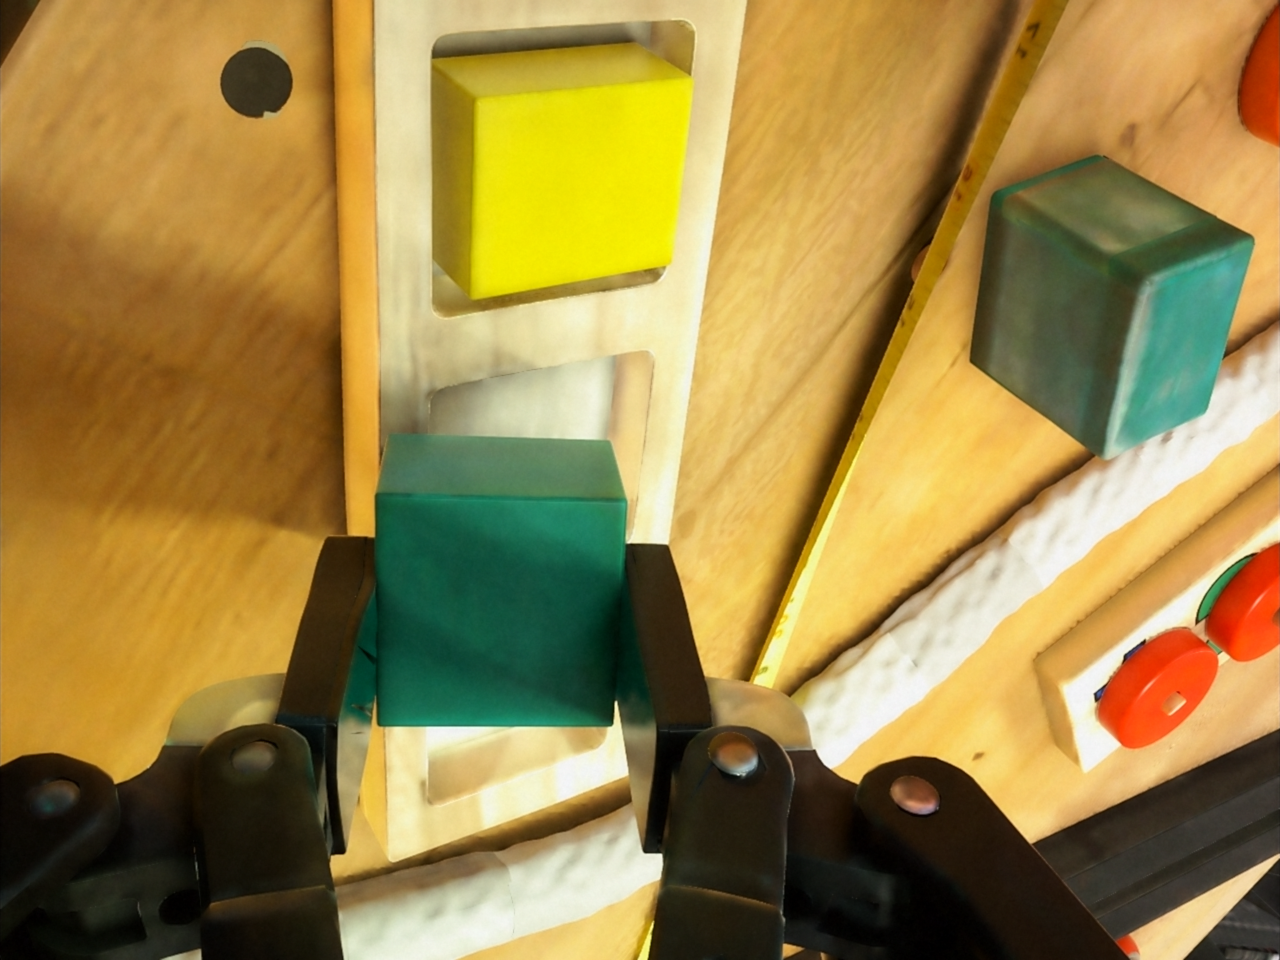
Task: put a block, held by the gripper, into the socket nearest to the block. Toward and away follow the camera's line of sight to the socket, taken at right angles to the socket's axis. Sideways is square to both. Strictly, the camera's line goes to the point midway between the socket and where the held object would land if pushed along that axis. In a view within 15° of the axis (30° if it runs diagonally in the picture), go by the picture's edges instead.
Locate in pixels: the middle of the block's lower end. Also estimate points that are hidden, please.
[498, 543]

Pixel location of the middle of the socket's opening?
[540, 474]

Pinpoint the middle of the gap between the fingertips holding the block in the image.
[499, 582]

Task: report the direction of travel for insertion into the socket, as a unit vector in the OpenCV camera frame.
[-0.49, -0.54, 0.68]

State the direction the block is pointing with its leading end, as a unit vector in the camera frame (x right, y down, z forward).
[-0.11, -0.36, 0.93]

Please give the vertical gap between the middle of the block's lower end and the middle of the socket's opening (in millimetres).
13.3

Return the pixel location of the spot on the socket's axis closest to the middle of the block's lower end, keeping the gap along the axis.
[578, 521]

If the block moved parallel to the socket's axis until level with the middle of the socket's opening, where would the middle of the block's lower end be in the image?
[462, 494]

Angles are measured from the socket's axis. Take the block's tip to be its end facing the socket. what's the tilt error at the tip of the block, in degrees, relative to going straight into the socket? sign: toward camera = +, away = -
-26°

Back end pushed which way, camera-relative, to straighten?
Away from the camera.

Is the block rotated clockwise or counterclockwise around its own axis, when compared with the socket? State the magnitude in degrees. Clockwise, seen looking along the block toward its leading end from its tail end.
2° clockwise

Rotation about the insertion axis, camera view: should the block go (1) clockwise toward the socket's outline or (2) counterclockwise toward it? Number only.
2

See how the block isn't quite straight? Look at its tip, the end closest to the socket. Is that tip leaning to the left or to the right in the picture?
Right

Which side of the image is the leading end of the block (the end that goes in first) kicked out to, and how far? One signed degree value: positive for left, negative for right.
-12°

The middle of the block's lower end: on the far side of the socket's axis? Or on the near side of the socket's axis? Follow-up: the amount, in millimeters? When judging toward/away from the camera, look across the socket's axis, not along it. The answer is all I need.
6.7 mm to the near side

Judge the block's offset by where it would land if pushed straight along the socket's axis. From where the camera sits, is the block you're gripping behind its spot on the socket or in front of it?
In front

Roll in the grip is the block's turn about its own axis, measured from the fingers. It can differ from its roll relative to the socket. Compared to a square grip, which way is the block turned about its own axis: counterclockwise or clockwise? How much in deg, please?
0°

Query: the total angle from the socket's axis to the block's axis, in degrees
28
